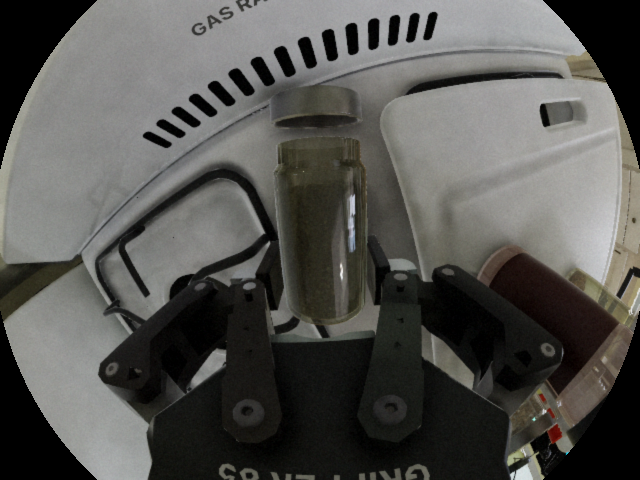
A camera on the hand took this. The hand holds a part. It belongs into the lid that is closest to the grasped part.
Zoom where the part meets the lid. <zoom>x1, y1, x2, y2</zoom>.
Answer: <zoom>180, 50, 440, 310</zoom>
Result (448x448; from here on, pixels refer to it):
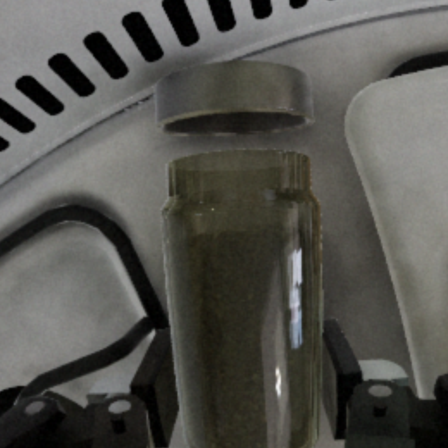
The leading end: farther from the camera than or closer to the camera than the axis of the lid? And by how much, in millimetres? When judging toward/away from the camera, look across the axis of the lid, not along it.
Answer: Hard to tell from this view: probably between 9.0 mm closer and 6.0 mm farther. A closer look or another angle would help.
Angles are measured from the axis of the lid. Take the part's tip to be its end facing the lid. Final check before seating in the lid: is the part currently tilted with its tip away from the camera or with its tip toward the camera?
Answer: It is tilted with its tip 5° away from the camera.
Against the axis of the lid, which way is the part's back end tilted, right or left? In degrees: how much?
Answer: 0 degrees
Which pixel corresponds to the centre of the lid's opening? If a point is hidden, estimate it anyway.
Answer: [234, 124]
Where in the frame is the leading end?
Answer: [237, 161]
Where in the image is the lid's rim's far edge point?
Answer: [235, 133]
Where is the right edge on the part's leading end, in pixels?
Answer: [309, 159]
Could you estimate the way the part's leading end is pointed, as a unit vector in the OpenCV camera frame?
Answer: [-0.05, -0.96, -0.27]
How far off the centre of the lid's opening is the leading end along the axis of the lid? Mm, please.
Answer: 11.1 mm
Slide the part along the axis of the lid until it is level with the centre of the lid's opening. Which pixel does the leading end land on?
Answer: [235, 123]
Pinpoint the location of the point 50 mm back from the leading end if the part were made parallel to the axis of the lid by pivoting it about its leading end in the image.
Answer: [247, 327]
